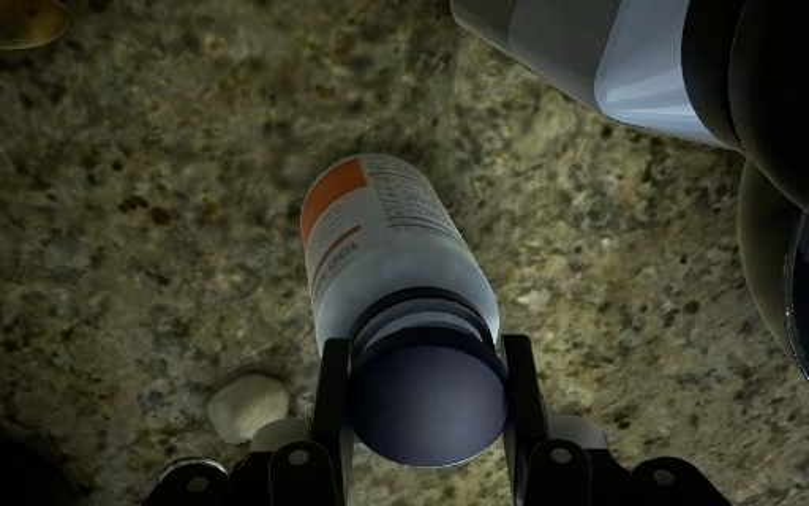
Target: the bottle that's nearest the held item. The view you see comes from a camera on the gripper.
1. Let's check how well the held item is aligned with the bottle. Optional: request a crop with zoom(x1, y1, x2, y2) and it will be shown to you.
zoom(310, 230, 560, 480)
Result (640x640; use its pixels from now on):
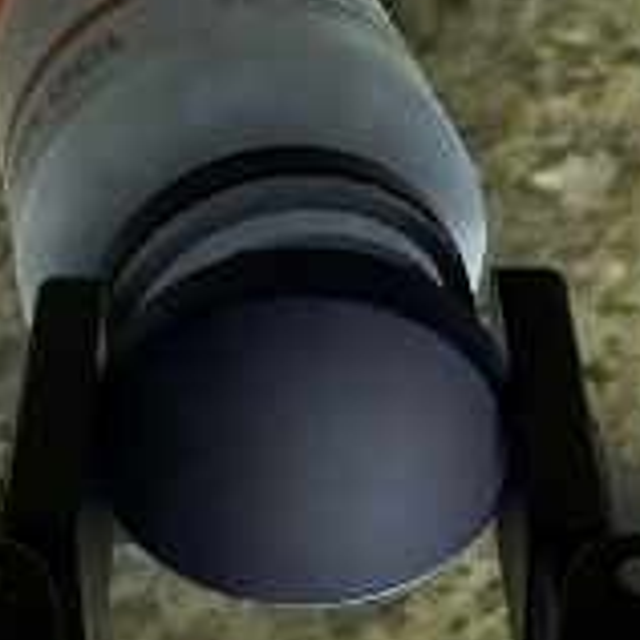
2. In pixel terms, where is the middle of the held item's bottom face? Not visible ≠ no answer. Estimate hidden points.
(303, 412)
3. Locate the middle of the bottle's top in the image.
(299, 382)
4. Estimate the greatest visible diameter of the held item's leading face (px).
414
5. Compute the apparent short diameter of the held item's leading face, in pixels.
317
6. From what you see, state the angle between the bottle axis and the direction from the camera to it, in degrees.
37
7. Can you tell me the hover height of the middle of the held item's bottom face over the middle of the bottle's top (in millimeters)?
4.5
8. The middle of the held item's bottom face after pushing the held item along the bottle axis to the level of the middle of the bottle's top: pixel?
(293, 384)
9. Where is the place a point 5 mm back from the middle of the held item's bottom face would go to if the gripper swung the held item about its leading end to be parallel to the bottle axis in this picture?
(314, 444)
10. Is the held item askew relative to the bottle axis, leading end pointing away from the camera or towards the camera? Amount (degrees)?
1 deg towards
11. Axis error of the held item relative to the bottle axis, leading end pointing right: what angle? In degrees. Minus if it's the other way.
12
